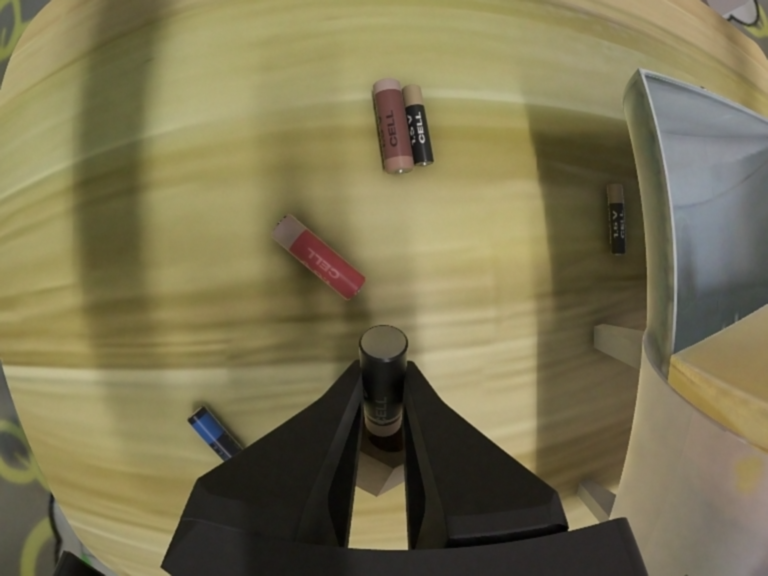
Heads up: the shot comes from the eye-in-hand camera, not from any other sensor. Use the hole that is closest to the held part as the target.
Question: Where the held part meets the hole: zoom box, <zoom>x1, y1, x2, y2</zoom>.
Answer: <zoom>290, 330, 470, 510</zoom>
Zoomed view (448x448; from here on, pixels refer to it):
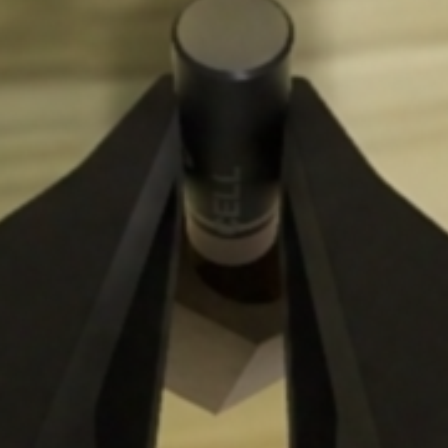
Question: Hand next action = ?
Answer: Tilt the held part's back end 10° right and 8° to the far side, pivoting on its leading end. Move the held part 0.0038 m right and 0.0019 m to the near side. Then slide it straight in.
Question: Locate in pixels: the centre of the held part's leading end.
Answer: (232, 230)
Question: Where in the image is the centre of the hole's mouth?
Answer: (249, 250)
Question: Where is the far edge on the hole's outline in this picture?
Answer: (267, 205)
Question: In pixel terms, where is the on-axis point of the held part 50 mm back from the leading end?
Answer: (233, 30)
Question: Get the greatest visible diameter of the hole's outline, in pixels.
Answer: 122 px
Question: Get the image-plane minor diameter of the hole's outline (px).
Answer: 101 px
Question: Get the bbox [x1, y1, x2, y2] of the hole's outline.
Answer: [188, 200, 308, 304]
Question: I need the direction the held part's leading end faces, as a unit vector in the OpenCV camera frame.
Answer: [0.00, 0.77, 0.64]
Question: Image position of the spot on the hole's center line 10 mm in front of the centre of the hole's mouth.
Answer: (263, 219)
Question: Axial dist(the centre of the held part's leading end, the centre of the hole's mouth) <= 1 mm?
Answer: yes
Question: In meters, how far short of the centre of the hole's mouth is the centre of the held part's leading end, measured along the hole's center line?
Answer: 0.0008 m
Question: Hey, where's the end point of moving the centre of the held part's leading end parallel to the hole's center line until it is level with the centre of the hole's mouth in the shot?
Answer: (231, 232)
